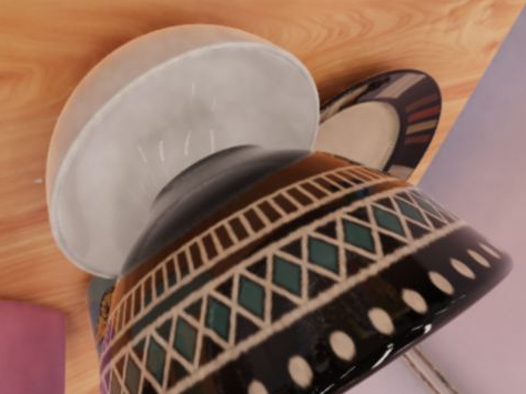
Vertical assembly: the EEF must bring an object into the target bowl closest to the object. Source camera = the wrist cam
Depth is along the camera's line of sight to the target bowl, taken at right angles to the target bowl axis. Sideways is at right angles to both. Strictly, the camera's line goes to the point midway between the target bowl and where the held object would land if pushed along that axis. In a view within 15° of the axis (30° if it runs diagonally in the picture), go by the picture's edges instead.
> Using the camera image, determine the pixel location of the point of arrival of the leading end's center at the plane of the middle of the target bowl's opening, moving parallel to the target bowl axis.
[204, 179]
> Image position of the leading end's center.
[212, 190]
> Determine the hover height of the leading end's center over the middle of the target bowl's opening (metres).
0.0065
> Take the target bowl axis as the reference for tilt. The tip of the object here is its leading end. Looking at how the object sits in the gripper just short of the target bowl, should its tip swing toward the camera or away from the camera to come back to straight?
Its tip should swing 10° away from the camera.
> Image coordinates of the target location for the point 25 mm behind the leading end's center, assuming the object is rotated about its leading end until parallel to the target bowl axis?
[251, 245]
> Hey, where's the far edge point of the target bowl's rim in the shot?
[243, 233]
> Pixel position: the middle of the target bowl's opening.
[205, 179]
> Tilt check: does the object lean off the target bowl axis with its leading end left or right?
Right
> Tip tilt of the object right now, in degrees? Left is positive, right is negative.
-6°
